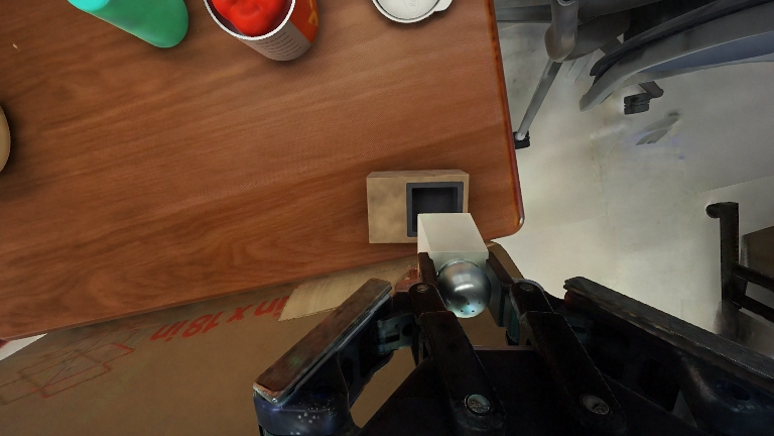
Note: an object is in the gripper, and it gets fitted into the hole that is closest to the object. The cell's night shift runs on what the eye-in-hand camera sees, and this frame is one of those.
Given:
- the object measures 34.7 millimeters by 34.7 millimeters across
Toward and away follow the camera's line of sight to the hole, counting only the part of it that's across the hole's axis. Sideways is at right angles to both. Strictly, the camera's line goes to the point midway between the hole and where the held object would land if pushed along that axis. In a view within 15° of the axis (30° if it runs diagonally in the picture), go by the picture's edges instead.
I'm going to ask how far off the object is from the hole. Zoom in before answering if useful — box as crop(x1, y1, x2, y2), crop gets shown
crop(310, 140, 520, 350)
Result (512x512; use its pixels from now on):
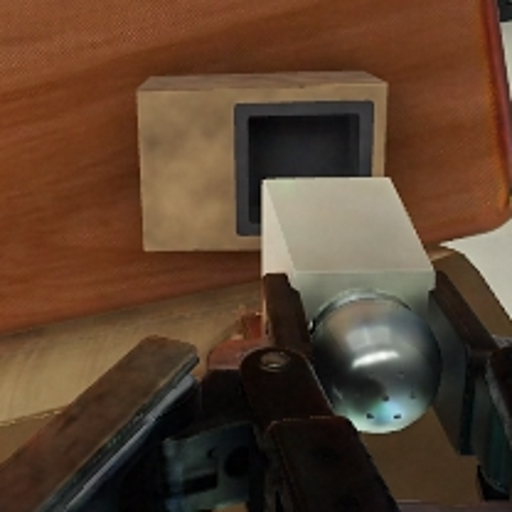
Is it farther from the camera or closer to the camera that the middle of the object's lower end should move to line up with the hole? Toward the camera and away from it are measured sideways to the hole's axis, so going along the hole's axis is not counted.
closer
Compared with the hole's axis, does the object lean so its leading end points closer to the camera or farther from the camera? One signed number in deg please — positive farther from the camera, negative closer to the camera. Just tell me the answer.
-4
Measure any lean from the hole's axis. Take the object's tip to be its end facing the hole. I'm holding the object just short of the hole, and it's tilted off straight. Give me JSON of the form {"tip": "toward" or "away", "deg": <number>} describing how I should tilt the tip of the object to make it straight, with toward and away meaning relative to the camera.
{"tip": "away", "deg": 4}
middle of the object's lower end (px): (324,236)
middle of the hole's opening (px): (303,169)
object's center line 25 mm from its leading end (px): (338,272)
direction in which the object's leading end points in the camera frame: [0.04, -0.30, 0.95]
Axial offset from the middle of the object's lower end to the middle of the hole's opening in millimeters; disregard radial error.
Unclear from nearly end-on: probably 22 to 47 mm. A look from the side would settle it.
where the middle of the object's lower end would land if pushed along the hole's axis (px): (310,204)
